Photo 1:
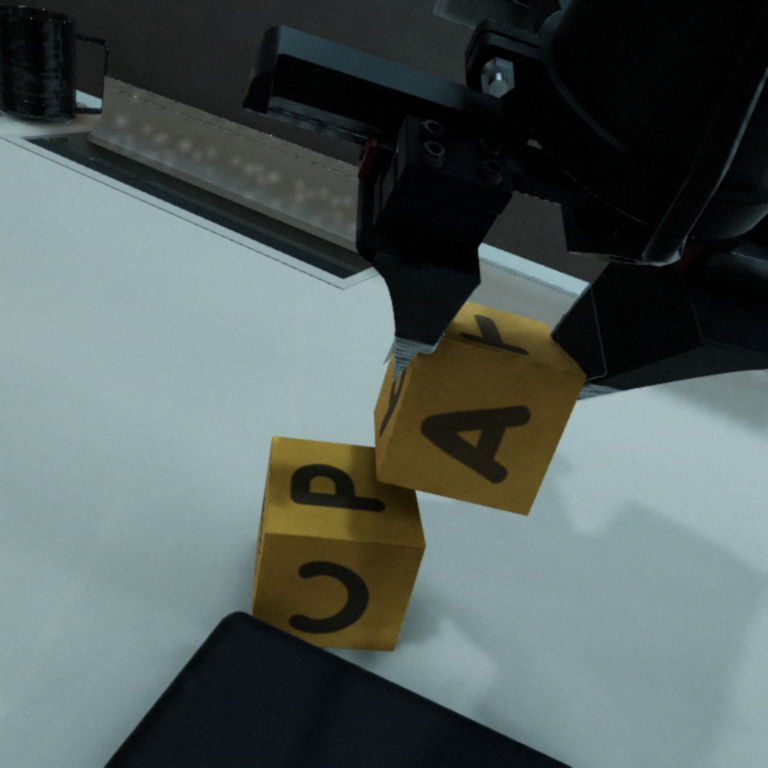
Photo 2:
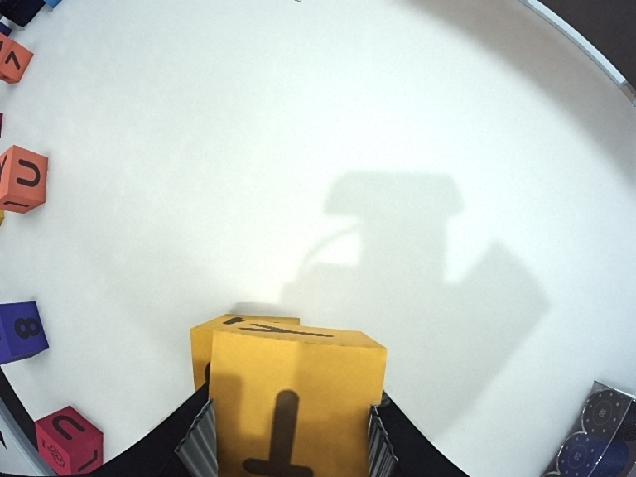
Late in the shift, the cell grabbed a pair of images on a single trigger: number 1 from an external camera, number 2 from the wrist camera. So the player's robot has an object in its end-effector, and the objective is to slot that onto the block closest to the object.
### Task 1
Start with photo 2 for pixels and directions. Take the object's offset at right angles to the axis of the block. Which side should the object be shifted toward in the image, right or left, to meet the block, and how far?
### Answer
Left, 33.2 mm
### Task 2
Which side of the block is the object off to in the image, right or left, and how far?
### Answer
Right, 33.2 mm
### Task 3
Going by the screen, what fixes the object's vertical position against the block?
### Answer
Bring it lower
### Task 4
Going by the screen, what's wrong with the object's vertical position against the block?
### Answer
It's high
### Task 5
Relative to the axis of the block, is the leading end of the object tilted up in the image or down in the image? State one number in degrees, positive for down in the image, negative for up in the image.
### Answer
7
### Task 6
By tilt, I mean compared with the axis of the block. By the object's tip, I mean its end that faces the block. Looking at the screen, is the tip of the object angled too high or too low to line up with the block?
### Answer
Too low
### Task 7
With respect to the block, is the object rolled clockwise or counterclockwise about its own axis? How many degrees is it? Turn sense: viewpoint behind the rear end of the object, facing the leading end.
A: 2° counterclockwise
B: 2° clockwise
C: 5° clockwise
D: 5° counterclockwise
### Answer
C
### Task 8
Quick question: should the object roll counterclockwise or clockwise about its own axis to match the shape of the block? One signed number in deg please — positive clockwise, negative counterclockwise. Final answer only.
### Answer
-5
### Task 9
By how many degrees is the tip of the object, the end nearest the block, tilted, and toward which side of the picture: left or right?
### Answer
6° to the left
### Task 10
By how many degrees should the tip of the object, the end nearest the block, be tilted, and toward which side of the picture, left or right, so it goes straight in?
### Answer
6° to the right
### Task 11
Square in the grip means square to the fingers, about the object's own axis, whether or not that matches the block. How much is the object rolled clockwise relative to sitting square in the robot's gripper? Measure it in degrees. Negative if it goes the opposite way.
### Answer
6
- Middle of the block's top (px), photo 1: [344, 486]
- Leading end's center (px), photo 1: [444, 460]
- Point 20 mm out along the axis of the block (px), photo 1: [354, 437]
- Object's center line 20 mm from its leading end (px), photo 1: [463, 408]
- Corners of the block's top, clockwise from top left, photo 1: [271, 434], [408, 449], [427, 546], [264, 532]
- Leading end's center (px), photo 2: [299, 380]
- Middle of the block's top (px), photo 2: [236, 379]
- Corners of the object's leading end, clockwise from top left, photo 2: [249, 319], [361, 331], [349, 433], [241, 421]
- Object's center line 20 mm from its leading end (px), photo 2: [297, 393]
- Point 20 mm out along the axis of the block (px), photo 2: [221, 395]
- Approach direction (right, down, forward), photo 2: [0.09, 0.08, 0.99]
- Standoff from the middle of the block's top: 9.8 mm
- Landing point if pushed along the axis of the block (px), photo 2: [302, 372]
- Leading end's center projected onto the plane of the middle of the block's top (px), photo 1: [437, 482]
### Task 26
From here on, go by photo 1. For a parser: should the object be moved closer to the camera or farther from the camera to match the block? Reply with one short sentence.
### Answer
It should be moved closer to the camera.
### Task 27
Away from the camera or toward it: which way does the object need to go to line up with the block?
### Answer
toward
